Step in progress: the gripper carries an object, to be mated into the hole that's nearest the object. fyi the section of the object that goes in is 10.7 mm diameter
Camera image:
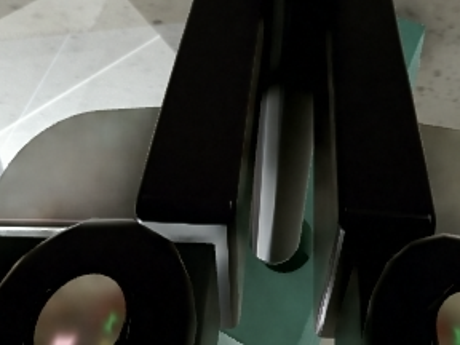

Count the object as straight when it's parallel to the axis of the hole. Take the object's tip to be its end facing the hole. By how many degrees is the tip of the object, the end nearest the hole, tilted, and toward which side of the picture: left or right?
4° to the left
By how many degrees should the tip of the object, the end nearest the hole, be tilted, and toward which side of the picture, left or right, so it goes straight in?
4° to the right
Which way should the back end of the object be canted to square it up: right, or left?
It should be canted left.
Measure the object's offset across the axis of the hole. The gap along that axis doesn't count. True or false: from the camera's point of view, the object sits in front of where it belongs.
True
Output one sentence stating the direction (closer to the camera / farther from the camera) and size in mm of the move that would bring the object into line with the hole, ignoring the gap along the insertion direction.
Move it 5.9 mm farther from the camera.
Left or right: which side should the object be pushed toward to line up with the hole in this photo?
right
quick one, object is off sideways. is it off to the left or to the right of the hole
to the left
